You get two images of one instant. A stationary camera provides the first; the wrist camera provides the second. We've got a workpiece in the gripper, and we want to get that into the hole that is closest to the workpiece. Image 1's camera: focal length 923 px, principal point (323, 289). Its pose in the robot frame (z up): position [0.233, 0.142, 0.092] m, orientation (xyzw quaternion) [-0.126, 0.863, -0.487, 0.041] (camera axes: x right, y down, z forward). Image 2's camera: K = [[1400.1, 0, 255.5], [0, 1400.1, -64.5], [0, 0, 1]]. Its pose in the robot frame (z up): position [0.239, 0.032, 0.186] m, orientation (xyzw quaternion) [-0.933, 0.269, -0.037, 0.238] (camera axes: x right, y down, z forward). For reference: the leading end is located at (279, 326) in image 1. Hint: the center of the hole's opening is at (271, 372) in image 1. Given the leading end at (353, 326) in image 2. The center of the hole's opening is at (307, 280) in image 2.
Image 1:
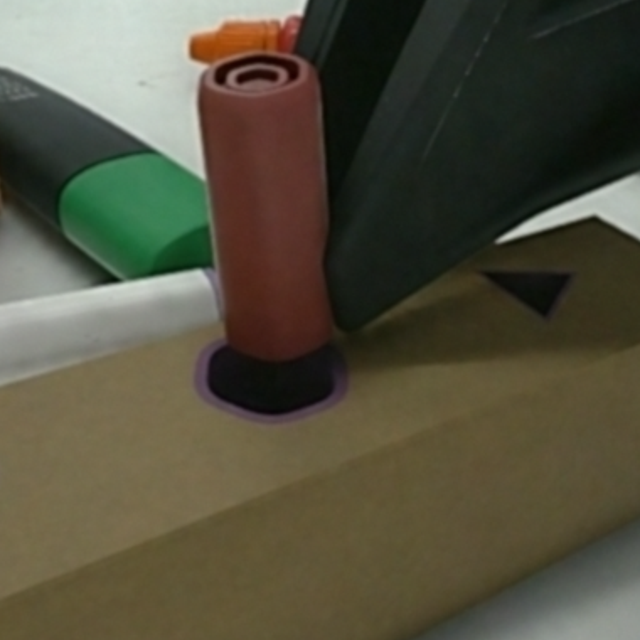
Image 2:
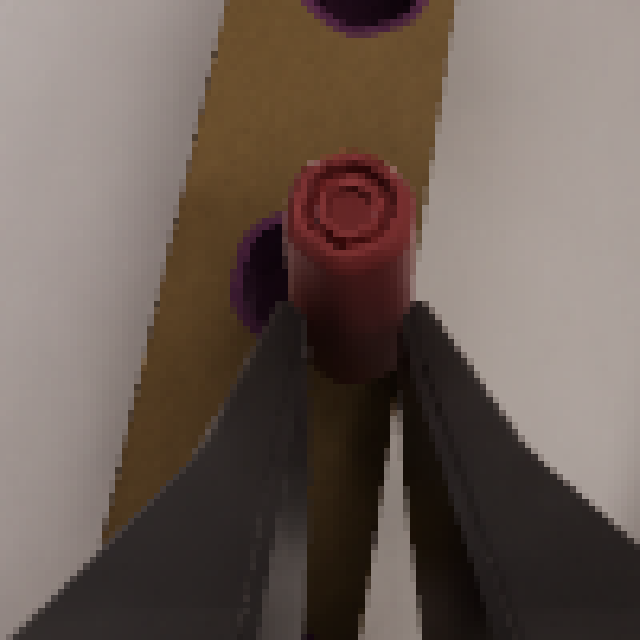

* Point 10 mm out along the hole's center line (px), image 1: (274, 292)
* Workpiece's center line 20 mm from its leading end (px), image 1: (265, 171)
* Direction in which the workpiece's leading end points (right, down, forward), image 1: [0.04, 0.80, 0.61]
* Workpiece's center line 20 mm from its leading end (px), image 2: (350, 252)
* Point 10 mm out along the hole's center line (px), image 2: (305, 256)
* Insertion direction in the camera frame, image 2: [0.06, 0.46, 0.88]
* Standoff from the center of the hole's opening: 1.2 mm
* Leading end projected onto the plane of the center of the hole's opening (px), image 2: (352, 329)
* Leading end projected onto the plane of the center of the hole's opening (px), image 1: (279, 334)
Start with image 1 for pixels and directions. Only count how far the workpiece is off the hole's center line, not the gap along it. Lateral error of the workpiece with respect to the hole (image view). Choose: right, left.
Right
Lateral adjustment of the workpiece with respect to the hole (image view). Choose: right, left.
Left
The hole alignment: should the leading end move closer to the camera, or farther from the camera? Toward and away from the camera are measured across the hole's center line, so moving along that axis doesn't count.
Closer
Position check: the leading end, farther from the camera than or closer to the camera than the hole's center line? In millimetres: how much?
7.1 mm farther
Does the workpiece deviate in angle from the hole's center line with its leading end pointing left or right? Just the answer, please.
Right
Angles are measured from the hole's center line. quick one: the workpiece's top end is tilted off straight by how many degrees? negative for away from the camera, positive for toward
+6°
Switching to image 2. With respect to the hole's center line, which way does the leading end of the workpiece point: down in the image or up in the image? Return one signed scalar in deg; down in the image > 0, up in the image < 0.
8
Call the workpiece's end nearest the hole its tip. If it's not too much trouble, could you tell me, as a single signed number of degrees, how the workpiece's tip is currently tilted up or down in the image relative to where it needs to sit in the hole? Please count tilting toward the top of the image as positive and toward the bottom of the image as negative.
-8°
